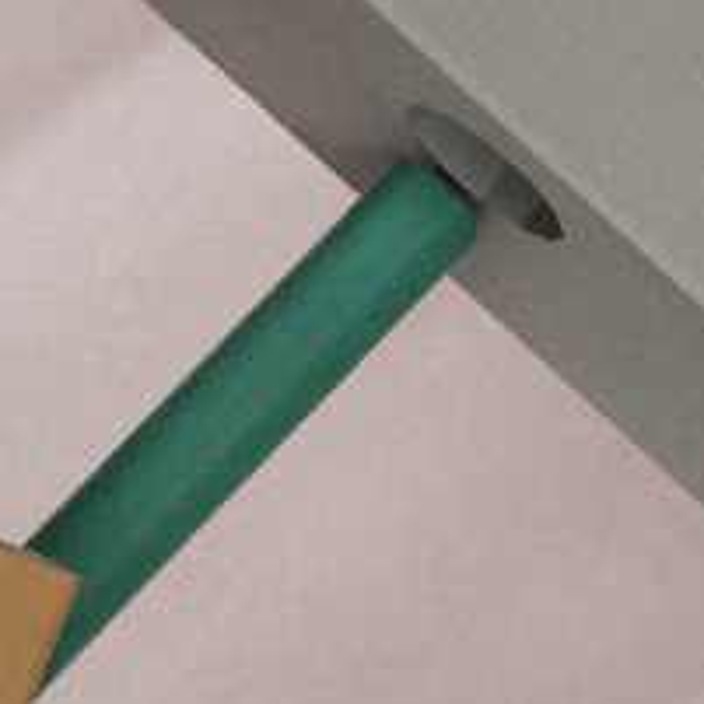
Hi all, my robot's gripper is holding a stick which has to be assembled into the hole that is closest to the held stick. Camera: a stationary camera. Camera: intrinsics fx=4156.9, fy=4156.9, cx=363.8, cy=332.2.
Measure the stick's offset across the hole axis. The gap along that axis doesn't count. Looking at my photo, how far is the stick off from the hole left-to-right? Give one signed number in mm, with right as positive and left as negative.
-0.8 mm

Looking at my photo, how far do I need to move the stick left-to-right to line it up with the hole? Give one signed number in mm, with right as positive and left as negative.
+0.8 mm

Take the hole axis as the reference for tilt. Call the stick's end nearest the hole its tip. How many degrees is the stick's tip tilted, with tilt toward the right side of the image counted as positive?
3°

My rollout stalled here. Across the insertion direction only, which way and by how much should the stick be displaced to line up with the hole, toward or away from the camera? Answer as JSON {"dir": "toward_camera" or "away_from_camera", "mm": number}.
{"dir": "toward_camera", "mm": 6.5}
